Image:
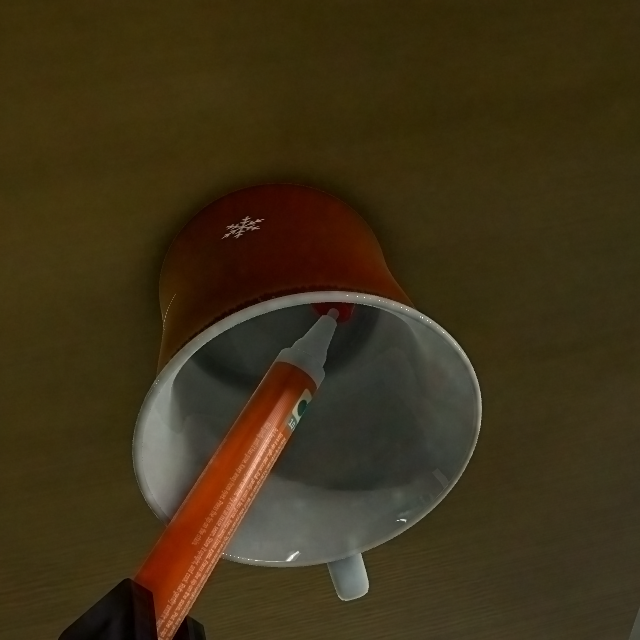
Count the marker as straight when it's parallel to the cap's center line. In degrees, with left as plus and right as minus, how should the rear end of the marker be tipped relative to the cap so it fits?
-4°

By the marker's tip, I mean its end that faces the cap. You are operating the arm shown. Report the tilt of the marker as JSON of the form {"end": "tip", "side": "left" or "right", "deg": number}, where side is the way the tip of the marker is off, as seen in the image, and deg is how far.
{"end": "tip", "side": "right", "deg": 4}

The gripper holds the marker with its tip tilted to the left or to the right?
The tip is tilted to the right.

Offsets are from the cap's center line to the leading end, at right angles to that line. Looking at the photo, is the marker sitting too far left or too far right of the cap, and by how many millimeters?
Too far right, 1.8 mm

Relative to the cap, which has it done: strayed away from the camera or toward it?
toward

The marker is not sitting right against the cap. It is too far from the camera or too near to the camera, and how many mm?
Too near to the camera, by 2.5 mm.
